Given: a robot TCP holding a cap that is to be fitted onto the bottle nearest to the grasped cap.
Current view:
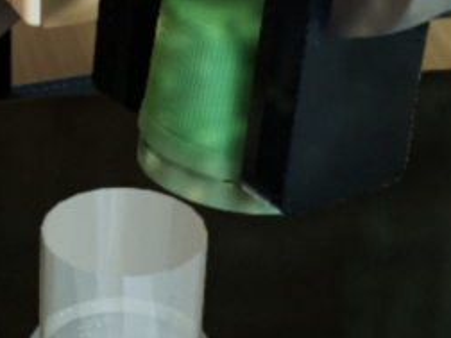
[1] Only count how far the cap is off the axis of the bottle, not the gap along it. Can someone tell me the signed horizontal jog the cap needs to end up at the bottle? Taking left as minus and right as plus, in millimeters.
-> -13.5 mm
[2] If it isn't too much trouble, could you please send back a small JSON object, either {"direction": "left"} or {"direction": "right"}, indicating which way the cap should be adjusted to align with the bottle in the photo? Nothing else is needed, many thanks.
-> {"direction": "left"}
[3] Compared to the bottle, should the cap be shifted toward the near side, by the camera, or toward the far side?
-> Toward the near side, 2.6 mm.
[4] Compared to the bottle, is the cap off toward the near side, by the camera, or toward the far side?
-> Toward the far side, 2.6 mm.
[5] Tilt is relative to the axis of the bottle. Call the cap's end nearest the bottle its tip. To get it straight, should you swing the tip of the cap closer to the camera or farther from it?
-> farther
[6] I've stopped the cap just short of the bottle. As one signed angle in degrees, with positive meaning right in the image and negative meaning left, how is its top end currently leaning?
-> 6°
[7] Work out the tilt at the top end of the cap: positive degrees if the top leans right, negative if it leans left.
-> +6°
